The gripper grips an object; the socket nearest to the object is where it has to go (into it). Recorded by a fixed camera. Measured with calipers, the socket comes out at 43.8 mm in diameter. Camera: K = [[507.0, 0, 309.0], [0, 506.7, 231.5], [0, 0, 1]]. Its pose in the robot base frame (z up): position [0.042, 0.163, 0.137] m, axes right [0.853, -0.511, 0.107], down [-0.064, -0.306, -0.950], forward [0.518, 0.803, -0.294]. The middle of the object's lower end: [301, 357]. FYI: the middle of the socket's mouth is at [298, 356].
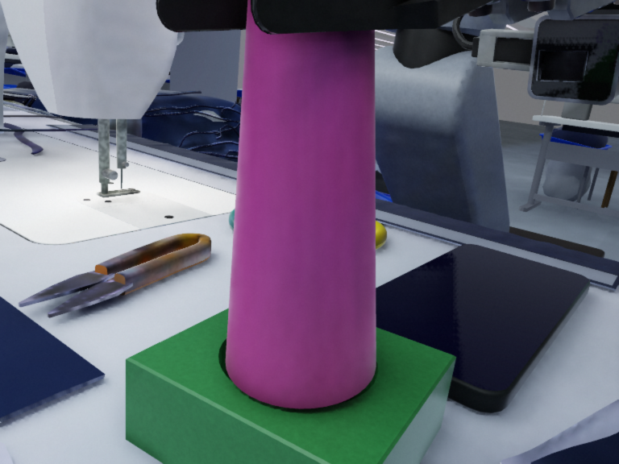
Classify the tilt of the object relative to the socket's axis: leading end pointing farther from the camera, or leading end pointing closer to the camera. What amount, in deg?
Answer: farther, 4 degrees
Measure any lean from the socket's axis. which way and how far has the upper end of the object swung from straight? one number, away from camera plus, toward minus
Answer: -4°
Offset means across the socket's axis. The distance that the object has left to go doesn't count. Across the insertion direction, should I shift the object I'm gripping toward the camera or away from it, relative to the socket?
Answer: I should shift it away from the camera.
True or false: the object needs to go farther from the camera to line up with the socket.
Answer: True
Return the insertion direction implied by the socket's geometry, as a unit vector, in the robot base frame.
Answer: [0.00, 0.00, -1.00]
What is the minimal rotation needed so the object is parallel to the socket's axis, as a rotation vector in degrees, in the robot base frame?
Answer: [-1, 6, 0]
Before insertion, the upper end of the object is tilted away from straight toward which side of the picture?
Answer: Left
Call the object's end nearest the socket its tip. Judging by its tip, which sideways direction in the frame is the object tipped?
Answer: Right
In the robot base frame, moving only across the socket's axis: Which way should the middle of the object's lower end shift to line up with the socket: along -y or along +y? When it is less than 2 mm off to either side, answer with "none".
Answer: +y
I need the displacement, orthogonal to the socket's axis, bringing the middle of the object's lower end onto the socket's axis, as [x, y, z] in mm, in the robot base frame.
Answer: [2.3, 4.5, 0.0]
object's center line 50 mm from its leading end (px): [306, 174]
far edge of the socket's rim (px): [303, 320]
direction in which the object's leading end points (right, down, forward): [-0.03, 0.93, 0.36]
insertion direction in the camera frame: [-0.11, 0.95, 0.29]
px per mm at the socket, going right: 3.6
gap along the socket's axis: 2.8 mm
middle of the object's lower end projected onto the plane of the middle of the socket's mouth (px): [299, 366]
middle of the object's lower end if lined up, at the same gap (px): [299, 347]
